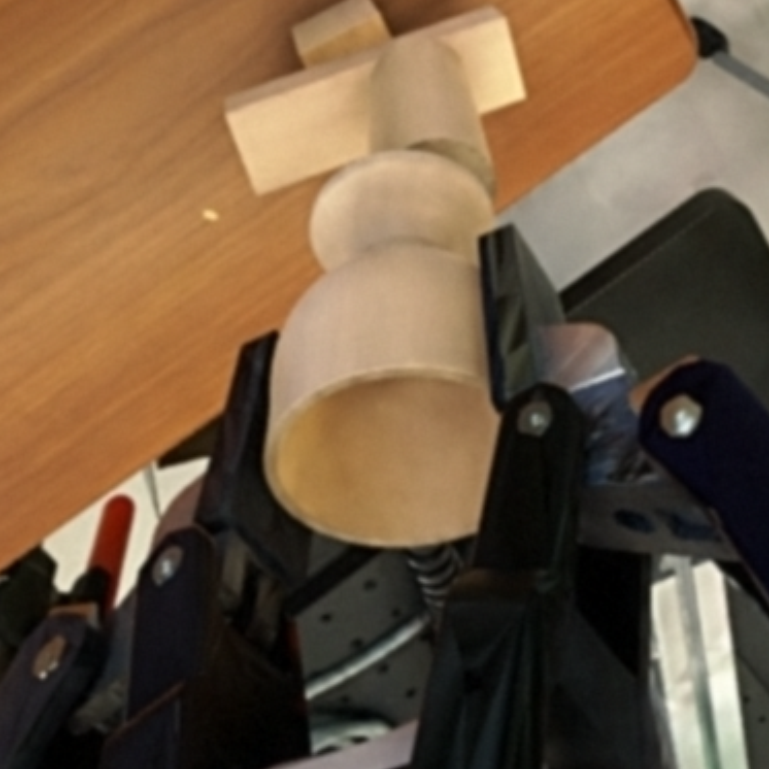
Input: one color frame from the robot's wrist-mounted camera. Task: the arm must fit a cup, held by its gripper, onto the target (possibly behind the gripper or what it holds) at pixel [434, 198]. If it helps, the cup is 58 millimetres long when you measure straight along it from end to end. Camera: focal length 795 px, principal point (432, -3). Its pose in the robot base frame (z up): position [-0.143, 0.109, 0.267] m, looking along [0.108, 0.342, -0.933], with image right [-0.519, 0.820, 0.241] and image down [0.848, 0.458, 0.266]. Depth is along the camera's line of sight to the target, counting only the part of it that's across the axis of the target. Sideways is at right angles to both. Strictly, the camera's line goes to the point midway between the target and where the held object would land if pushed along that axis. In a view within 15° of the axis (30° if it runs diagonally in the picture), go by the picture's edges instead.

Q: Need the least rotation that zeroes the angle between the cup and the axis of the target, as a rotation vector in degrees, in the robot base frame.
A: [-4, -15, 0]

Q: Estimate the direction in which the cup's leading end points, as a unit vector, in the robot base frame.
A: [-0.26, 0.06, -0.96]

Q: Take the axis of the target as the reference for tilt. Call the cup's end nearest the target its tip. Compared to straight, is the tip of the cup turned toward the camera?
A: Yes

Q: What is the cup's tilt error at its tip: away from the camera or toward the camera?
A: The tip is off by 6° toward the camera.

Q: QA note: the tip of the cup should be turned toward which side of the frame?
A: Left

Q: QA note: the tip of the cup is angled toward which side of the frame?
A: Right

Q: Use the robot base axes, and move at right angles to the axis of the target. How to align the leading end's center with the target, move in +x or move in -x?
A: -x

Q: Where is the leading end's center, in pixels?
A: (402, 220)

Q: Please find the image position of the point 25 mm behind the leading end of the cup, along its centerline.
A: (404, 307)

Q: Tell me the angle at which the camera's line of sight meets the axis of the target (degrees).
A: 33

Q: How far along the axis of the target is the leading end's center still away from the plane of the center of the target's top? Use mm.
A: 5.6 mm

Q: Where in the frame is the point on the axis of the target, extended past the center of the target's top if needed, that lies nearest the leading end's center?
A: (440, 210)

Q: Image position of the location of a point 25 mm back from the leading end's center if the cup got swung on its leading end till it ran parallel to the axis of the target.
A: (428, 286)

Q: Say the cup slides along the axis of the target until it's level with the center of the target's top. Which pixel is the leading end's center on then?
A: (397, 207)
